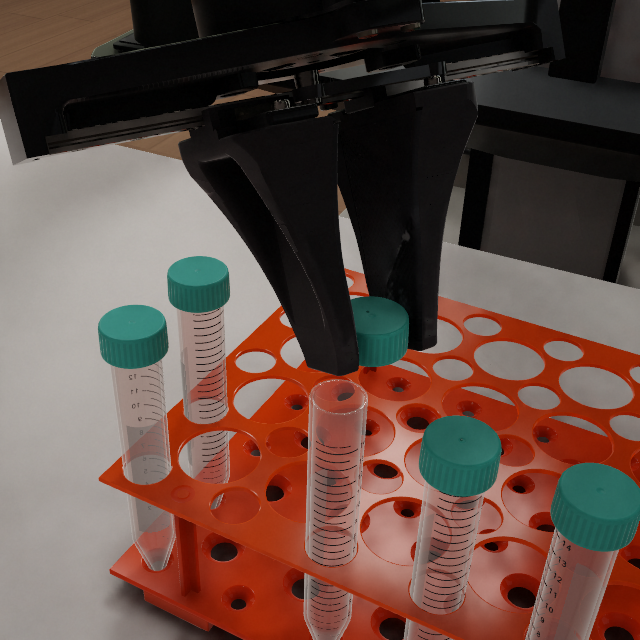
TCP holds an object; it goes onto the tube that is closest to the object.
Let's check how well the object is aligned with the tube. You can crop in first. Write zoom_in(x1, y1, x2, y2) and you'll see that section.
zoom_in(300, 320, 470, 490)
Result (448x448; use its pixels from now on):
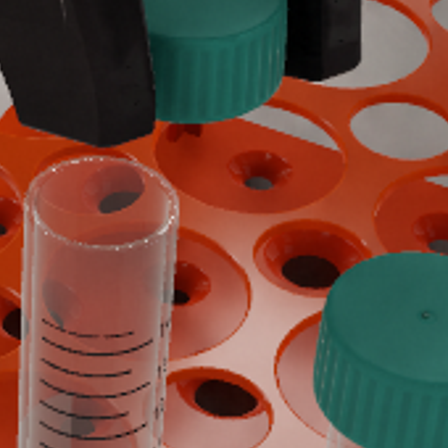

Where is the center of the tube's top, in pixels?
x=102, y=203

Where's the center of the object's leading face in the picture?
x=185, y=67

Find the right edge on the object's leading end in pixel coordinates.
x=284, y=72

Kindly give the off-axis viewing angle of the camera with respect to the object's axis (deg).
55 degrees

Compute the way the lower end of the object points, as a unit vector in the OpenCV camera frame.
[-0.01, 0.83, 0.55]

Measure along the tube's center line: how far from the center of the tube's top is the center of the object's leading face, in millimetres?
9.4 mm

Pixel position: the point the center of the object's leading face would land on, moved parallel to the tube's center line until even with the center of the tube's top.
x=180, y=134

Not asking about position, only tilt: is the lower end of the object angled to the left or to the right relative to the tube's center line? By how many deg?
right, 1 degree

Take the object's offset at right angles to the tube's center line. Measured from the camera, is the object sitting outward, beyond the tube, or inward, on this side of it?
Outward

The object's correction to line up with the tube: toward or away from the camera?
Toward

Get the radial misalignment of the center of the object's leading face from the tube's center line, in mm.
15.3 mm
